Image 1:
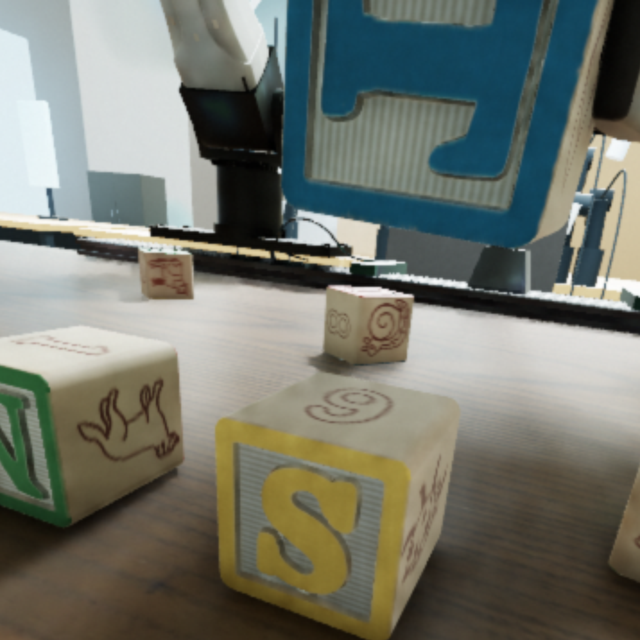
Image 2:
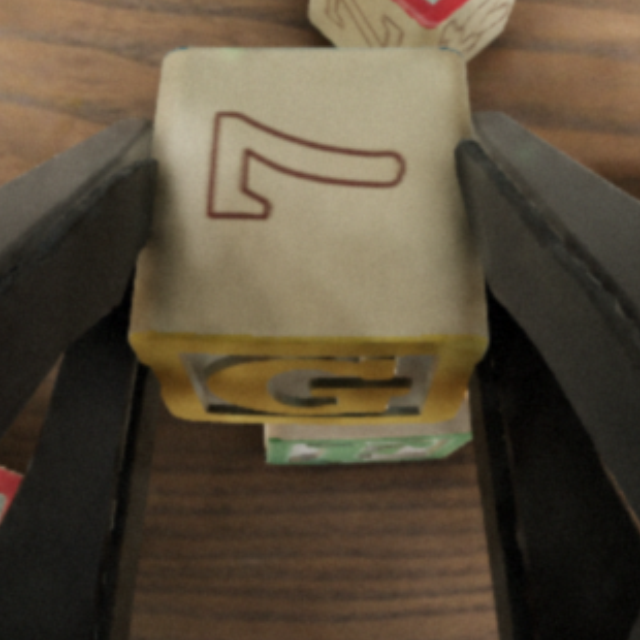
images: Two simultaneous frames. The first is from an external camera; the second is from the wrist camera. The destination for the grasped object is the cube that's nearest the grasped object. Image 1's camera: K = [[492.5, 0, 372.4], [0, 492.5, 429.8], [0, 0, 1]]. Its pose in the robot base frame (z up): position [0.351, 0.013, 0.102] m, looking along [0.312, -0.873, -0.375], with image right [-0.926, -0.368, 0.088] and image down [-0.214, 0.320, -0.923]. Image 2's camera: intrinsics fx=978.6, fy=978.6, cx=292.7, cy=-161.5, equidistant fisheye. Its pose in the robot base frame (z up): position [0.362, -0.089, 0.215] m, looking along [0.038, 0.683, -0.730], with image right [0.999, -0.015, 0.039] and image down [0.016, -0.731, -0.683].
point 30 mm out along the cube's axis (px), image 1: (367, 196)
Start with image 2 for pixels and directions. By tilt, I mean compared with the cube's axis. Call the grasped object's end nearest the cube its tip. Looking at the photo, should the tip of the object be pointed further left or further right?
It should be pointed further left.
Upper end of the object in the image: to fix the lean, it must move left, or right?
right
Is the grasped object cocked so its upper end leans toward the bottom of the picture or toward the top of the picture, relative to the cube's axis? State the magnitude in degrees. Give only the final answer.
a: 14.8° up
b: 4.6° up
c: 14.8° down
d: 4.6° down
b
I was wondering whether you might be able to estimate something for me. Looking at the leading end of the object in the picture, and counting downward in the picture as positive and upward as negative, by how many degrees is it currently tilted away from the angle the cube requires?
+4.6°
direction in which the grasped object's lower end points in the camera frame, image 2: [0.04, 0.74, 0.67]
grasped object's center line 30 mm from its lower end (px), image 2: (310, 183)
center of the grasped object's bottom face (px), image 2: (315, 300)
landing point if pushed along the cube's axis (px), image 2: (304, 352)
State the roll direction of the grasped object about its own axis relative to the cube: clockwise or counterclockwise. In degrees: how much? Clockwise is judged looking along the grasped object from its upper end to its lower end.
clockwise, 2.4°
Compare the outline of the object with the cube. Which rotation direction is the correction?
Counterclockwise
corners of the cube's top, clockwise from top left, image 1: (214, 414), (315, 369), (460, 398), (408, 462)
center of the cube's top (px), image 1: (351, 405)
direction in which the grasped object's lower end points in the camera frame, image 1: [-0.12, 0.88, 0.47]
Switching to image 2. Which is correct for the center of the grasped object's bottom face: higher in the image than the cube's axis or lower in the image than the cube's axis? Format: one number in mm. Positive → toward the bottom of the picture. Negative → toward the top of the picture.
+2
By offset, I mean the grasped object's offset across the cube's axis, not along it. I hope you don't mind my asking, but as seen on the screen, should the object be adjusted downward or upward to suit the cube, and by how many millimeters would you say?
Upward, 2 mm
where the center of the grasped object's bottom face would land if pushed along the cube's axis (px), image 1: (413, 414)
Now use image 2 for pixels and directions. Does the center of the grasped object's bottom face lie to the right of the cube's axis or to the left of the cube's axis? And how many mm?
left, 10 mm
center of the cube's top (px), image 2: (372, 337)
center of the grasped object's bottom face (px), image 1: (437, 223)
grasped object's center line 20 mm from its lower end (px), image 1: (469, 38)
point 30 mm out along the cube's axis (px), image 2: (401, 275)
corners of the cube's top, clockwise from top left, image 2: (269, 241), (463, 237), (481, 433), (270, 441)
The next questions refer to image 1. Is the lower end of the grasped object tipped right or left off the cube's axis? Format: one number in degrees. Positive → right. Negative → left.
-2.4
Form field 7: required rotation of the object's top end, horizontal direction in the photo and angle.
Left, 2.4°
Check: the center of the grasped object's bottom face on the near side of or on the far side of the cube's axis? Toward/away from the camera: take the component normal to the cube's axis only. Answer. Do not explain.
near side
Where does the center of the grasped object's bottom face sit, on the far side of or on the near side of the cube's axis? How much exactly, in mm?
near side, 1 mm
